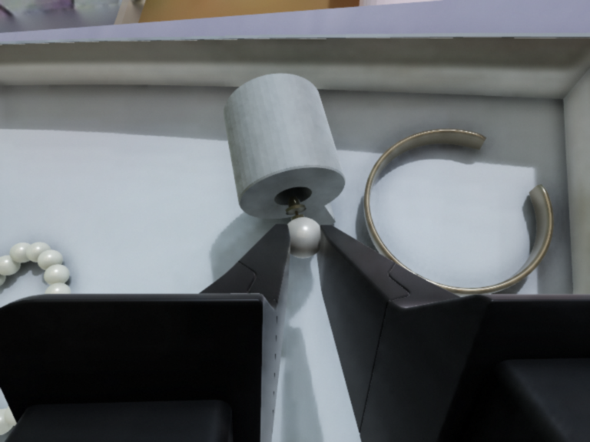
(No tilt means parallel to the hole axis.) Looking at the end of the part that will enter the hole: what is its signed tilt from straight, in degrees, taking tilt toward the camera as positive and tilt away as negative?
7°
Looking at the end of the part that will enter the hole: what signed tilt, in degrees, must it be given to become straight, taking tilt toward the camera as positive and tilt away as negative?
-7°
